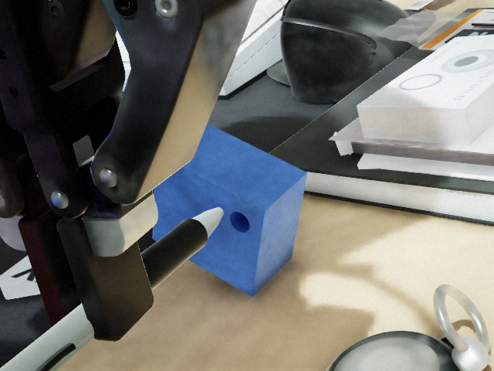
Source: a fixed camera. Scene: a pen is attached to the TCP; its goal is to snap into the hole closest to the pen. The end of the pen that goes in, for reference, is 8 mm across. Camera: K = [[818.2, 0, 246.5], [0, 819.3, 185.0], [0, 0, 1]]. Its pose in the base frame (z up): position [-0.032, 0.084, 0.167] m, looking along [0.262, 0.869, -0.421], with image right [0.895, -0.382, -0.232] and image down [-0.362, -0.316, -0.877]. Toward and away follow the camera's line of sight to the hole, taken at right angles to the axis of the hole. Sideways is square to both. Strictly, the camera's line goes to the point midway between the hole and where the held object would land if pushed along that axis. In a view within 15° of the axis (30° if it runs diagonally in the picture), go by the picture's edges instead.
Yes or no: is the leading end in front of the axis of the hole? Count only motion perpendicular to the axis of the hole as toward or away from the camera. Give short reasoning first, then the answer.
Leading end at [219, 211], hole at [239, 222]
Gap along the axis ≈ 3.2 mm
Pushed straight in, it lands at [224, 207]
Its miss has a component of 1.9 px away from the viewer
Scale that way ≈ 1.81 px/mm
Offset = 1.9 / 1.81 = 1.0 mm
=> no
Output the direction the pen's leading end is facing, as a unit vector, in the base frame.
[0.77, 0.63, -0.11]
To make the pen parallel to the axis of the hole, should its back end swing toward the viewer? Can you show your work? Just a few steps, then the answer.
Leading end at [219, 211]
50 mm back along its center line: [138, 278]
If it were straight, that would be at [125, 290]
The difference has a component of 15.7 px toward the viewer
At about 1.73 px/mm, that's 15.7 / 1.73 = 9.1 mm
Its back end leans asin(9.1 / 50) = 10° that way, so its leading end points away from the viewer
=> no
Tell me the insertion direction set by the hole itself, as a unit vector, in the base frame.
[0.86, 0.52, 0.00]
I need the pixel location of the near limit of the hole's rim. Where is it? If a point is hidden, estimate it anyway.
[245, 217]
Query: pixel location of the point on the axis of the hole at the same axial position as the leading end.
[234, 226]
